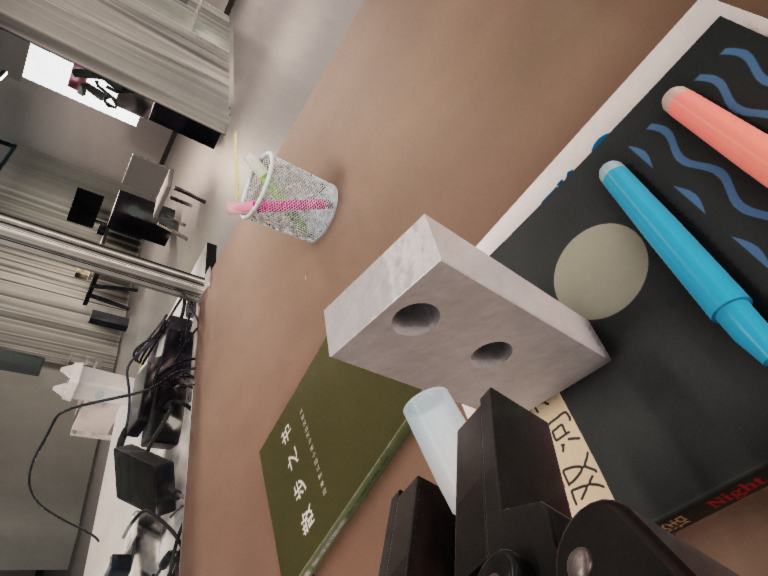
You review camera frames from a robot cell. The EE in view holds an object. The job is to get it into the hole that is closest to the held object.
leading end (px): (425, 402)
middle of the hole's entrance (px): (415, 320)
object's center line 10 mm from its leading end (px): (440, 430)
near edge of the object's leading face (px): (422, 390)
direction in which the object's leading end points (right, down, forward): [-0.39, -0.68, 0.63]
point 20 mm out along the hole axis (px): (429, 367)
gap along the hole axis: 31.7 mm
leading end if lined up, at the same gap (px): (438, 398)
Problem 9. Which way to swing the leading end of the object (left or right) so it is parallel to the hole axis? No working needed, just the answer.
right
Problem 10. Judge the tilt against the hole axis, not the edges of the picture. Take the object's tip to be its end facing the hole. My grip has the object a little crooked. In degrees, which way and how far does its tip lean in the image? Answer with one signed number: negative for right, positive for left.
12°
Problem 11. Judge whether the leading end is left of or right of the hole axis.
left
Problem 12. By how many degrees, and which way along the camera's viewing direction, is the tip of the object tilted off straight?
3° toward the camera
